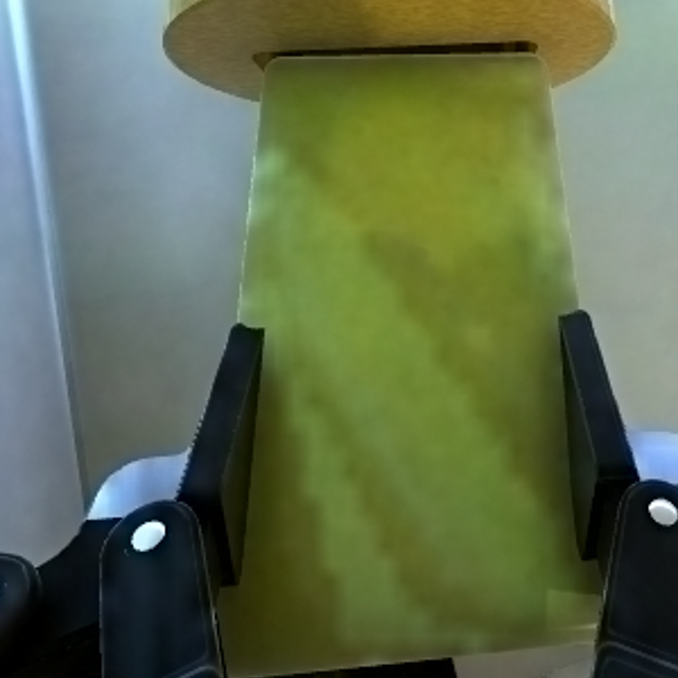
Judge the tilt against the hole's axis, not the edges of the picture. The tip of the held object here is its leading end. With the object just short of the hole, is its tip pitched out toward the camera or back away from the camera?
Back away from the camera
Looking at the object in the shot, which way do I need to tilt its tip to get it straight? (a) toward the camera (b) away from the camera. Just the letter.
a
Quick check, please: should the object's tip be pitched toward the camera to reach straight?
Yes
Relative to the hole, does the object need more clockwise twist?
No.
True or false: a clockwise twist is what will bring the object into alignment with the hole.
False
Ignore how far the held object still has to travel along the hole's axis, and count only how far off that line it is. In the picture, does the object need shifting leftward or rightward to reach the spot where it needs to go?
It needs shifting leftward.
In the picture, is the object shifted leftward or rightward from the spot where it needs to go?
It's shifted rightward.
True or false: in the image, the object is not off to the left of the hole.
True
